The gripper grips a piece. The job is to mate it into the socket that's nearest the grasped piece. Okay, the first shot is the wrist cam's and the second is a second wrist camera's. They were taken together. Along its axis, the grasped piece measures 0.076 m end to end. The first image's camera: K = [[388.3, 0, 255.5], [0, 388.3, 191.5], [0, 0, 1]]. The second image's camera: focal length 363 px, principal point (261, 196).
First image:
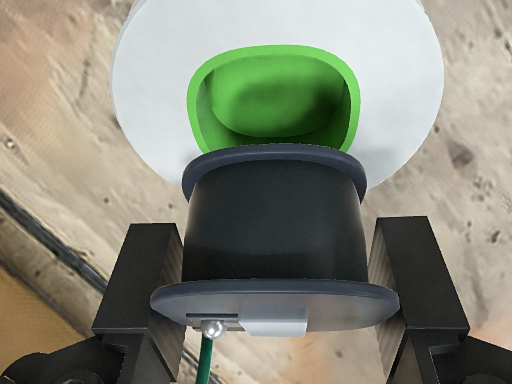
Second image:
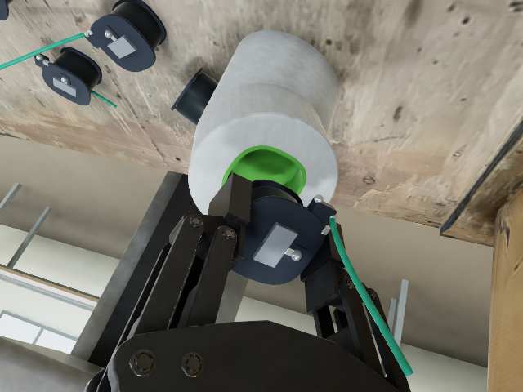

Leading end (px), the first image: (273, 191)
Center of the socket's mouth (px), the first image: (273, 122)
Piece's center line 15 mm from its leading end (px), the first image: (274, 275)
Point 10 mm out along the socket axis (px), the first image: (272, 155)
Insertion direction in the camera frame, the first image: [0.04, -0.78, 0.63]
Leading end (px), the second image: (263, 215)
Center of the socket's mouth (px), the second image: (264, 182)
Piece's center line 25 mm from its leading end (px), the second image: (276, 249)
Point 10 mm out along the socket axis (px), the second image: (265, 195)
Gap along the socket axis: 21.2 mm
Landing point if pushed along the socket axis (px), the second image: (260, 186)
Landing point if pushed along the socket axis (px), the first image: (274, 113)

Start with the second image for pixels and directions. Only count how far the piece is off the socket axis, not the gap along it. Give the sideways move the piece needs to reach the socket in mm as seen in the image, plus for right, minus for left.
+1.8 mm

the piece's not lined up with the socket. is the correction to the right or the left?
to the right

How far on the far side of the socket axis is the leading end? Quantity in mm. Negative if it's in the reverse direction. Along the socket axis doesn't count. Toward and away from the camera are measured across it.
+1.6

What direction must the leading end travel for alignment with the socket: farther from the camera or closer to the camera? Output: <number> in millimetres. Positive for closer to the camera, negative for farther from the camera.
+1.6

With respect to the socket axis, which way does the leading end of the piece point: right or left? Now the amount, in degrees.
8° left

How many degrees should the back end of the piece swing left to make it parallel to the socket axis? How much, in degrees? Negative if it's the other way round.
+8

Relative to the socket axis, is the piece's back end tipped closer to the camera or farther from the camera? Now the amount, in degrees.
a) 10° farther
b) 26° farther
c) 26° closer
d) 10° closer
d
